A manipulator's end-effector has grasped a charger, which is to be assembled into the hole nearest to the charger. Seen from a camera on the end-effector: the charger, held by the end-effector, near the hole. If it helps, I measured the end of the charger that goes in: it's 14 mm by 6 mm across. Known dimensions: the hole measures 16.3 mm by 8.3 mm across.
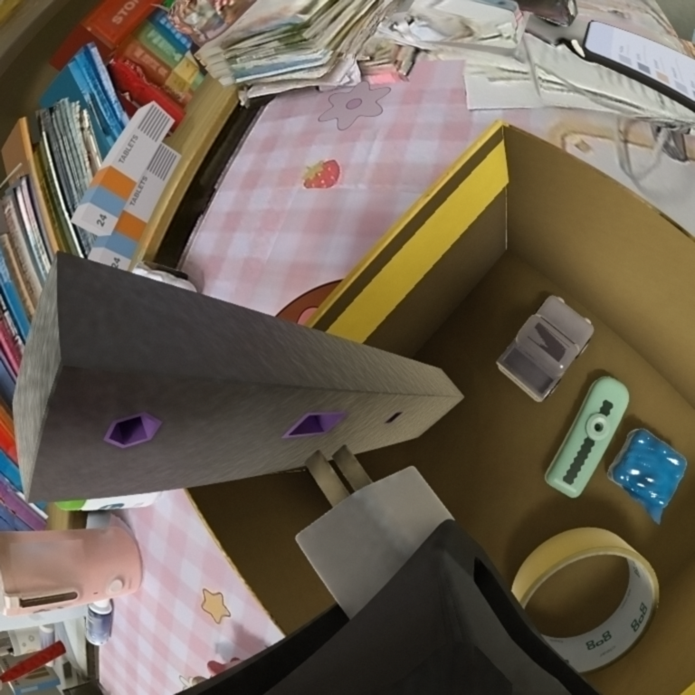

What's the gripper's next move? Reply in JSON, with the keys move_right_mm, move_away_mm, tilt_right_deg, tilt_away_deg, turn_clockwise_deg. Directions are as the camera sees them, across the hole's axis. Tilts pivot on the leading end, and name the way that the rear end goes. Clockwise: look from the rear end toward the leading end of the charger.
{"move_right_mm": 2.3, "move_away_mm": -10.1, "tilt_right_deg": 0, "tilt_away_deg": 1, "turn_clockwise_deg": 3}

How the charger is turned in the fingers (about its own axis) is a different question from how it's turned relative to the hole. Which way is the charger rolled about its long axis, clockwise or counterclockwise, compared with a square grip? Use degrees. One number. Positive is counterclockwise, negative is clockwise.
6

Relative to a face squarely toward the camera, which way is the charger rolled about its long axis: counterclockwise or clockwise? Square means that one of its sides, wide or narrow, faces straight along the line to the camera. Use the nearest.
counterclockwise
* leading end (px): [325, 452]
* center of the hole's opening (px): [317, 424]
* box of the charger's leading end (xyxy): [303, 443, 346, 462]
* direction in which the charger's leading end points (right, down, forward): [-0.55, -0.71, 0.44]
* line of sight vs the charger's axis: 75°
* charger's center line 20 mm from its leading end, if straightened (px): [366, 512]
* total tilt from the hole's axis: 1°
